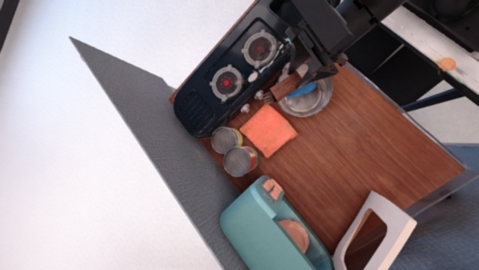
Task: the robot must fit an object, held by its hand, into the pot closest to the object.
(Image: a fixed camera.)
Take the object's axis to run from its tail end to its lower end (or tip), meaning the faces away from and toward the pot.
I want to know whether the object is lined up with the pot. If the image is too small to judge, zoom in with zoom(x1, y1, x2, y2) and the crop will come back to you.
zoom(230, 0, 380, 150)
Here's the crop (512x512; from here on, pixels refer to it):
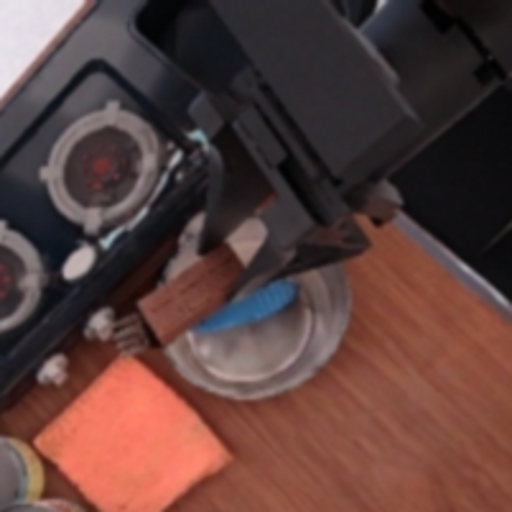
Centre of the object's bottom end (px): (194, 294)
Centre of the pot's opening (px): (247, 306)
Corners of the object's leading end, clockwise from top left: (135, 304), (226, 241), (257, 285), (163, 347)
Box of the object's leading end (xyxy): [135, 241, 257, 347]
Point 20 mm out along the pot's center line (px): (248, 297)

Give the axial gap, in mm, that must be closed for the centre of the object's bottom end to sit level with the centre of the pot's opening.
Hard to tell when looking along the axis: about 0 to 35 mm. A look from the side would help.

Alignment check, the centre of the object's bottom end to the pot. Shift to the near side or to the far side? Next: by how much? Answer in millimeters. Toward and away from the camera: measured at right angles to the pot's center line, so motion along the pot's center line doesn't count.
Near side, 10.1 mm

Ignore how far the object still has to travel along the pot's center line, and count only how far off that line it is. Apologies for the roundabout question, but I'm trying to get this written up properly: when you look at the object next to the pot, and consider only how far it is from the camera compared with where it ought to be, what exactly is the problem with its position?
It's too far from the camera
